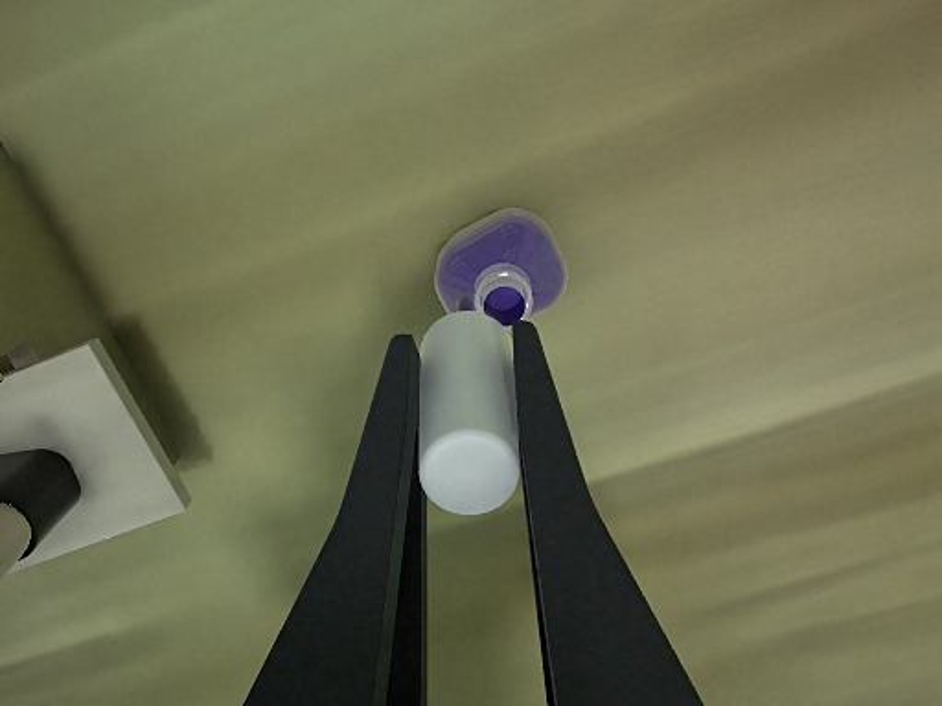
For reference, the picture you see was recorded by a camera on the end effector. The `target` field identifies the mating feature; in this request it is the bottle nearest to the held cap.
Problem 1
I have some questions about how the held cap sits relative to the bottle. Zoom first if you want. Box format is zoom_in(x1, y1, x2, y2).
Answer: zoom_in(390, 210, 580, 400)
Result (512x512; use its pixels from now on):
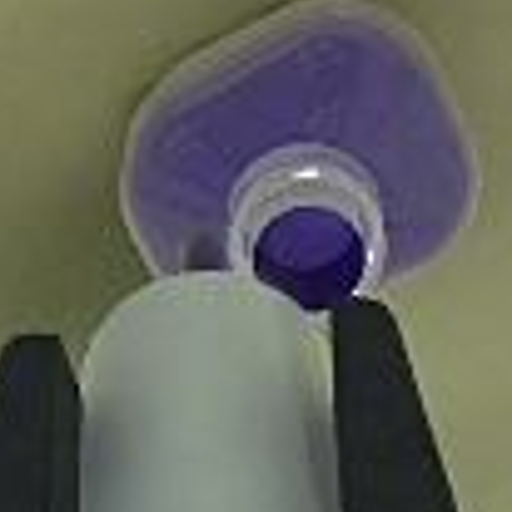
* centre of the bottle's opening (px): (309, 260)
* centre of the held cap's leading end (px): (205, 244)
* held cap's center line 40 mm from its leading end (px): (209, 465)
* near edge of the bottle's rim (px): (307, 207)
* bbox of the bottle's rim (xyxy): [254, 207, 364, 312]
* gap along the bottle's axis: 2.6 mm
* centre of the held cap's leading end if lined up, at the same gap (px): (310, 269)
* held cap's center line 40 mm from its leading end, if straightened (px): (199, 418)
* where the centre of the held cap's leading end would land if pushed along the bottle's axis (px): (205, 235)
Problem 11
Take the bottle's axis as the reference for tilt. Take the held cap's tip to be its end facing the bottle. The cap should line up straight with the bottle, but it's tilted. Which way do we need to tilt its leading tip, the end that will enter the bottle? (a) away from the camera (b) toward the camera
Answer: a
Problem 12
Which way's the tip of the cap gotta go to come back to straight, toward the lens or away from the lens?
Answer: Away
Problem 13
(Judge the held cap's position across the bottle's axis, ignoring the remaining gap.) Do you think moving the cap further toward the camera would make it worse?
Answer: Yes
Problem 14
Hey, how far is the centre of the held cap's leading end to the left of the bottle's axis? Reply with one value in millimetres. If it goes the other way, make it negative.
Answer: 8.4
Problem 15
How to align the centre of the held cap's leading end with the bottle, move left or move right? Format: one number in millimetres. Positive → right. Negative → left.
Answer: 8.4
